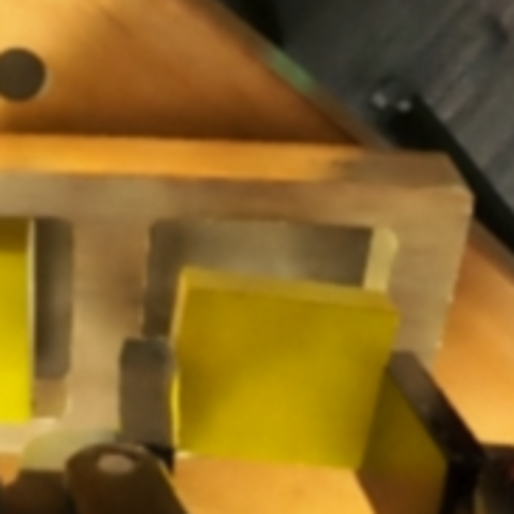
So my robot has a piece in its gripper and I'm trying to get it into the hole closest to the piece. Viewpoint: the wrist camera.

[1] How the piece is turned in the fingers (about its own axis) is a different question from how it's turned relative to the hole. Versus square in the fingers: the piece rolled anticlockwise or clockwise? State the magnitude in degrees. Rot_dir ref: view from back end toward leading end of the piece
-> 4° clockwise
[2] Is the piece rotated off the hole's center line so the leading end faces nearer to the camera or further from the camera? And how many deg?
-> 11° further
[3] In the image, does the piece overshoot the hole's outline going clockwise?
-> Yes.
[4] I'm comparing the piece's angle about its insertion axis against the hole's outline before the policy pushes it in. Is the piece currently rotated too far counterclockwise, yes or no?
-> No.
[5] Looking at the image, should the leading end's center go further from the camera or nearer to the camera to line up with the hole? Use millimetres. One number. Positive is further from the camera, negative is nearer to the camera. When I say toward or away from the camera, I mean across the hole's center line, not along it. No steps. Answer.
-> 0.3
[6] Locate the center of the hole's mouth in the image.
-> [262, 327]
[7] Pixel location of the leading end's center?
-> [268, 356]
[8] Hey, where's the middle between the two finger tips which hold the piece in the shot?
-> [263, 392]
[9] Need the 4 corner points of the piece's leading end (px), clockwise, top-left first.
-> [178, 264], [383, 289], [349, 441], [153, 421]
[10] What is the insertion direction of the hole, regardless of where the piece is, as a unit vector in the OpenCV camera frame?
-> [0.02, -0.52, 0.85]
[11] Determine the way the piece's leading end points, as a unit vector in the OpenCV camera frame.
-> [0.04, -0.34, 0.94]
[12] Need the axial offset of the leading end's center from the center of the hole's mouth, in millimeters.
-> 8.8
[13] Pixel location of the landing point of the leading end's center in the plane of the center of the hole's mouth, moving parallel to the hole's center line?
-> [260, 326]
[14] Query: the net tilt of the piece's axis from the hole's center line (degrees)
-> 12
